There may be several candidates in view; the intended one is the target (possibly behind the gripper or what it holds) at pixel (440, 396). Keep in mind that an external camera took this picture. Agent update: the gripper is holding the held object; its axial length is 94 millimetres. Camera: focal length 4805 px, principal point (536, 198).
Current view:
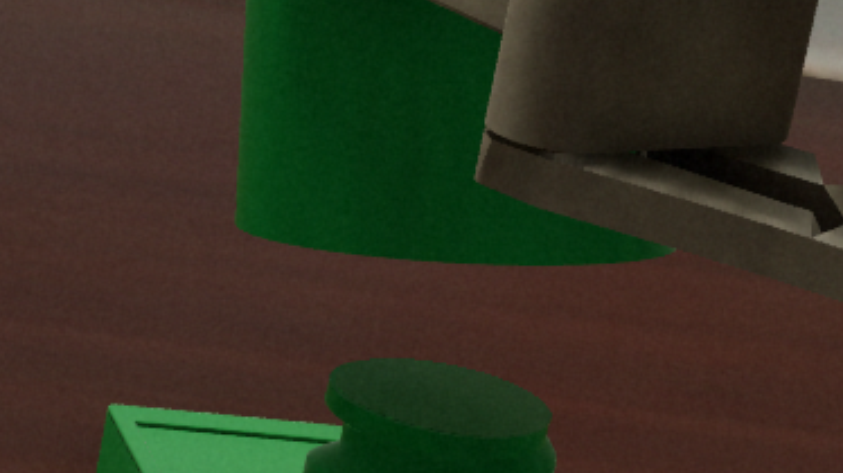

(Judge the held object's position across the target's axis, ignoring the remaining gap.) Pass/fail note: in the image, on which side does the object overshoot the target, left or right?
Left
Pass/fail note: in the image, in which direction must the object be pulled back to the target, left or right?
Right
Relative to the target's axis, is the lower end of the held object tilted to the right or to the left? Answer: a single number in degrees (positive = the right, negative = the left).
8
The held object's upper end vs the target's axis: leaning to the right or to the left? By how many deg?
8° left
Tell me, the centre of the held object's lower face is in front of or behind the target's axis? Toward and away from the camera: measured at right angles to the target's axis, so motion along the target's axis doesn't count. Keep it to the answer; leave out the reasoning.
Behind
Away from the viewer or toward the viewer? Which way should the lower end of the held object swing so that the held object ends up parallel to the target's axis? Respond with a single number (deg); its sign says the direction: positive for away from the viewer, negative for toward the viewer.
8
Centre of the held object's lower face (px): (456, 233)
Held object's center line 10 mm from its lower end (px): (462, 129)
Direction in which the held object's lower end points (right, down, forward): [-0.06, 0.99, 0.12]
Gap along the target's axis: 15.5 mm
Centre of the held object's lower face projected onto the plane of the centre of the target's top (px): (426, 386)
